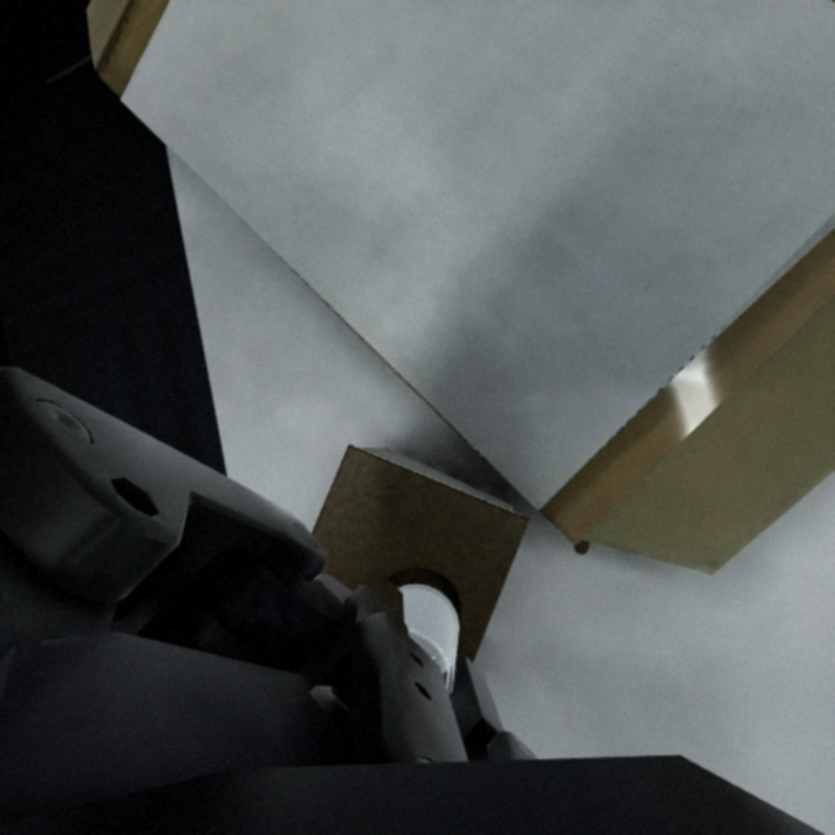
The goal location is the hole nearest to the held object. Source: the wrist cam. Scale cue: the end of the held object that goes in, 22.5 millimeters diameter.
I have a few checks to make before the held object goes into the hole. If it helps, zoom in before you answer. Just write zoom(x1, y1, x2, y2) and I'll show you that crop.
zoom(330, 520, 490, 680)
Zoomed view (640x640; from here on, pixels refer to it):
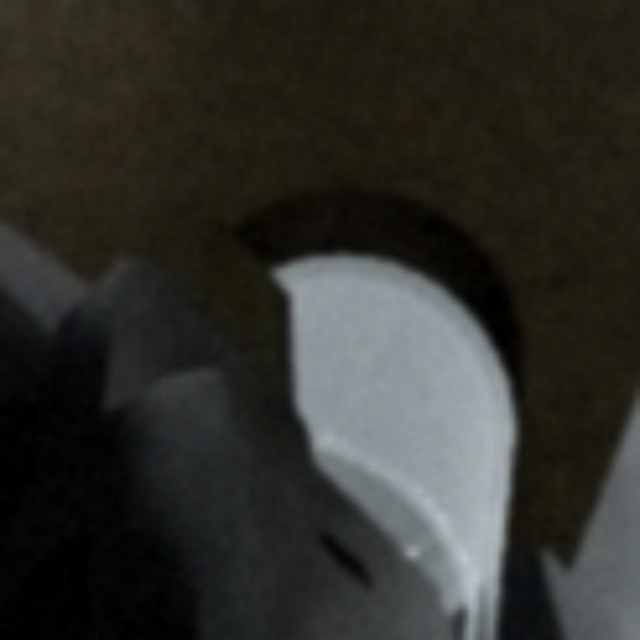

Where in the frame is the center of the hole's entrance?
(346, 367)

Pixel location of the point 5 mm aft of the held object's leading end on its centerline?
(339, 445)

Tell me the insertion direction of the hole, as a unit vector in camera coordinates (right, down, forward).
[0.00, 0.08, 1.00]

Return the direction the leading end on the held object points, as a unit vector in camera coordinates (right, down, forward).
[0.12, -0.05, 0.99]

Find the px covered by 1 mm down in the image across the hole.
14.2

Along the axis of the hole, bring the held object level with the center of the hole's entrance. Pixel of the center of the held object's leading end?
(348, 363)

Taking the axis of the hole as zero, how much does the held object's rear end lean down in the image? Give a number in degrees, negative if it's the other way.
7.4

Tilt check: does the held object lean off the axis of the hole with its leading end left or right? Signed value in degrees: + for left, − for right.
-7.2

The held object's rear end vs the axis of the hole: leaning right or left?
Left

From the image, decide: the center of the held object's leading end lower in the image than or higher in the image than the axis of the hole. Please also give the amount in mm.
0 mm
